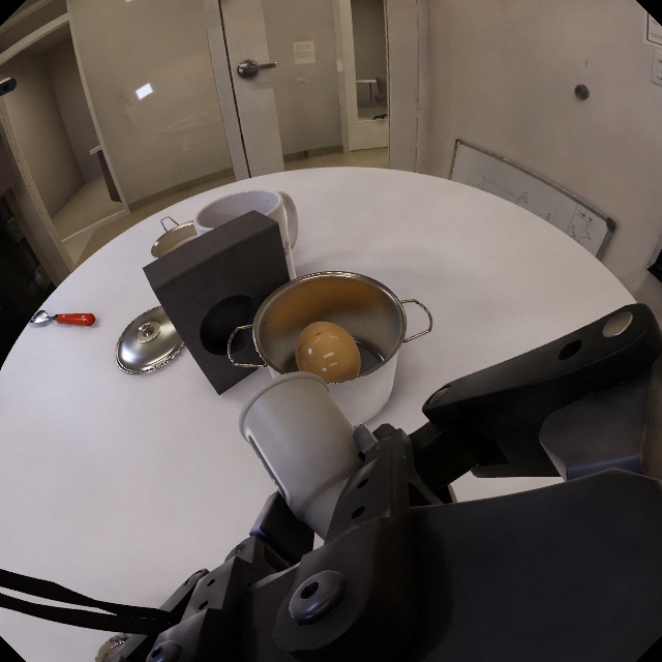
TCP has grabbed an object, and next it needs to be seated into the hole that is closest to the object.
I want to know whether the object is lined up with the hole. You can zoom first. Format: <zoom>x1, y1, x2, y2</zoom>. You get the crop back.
<zoom>90, 210, 440, 560</zoom>
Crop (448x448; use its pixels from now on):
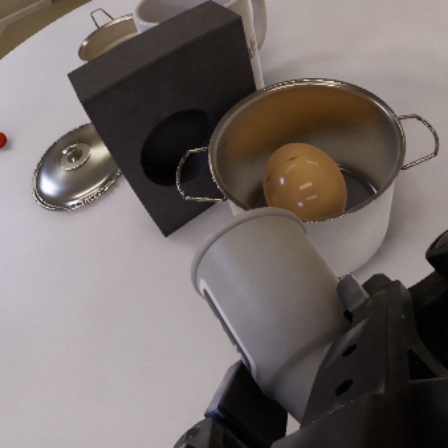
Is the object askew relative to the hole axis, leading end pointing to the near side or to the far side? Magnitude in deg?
Far side, 10.1 degrees
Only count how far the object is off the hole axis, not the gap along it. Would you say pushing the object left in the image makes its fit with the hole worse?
Yes
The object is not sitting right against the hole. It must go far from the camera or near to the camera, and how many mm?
Far from the camera, by 20.4 mm.
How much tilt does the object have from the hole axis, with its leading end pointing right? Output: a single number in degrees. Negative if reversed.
6.3
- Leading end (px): (247, 255)
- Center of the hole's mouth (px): (182, 149)
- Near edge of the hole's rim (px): (160, 121)
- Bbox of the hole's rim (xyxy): [140, 109, 220, 186]
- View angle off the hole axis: 43.3 degrees
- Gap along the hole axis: 86.7 mm
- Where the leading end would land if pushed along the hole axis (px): (152, 136)
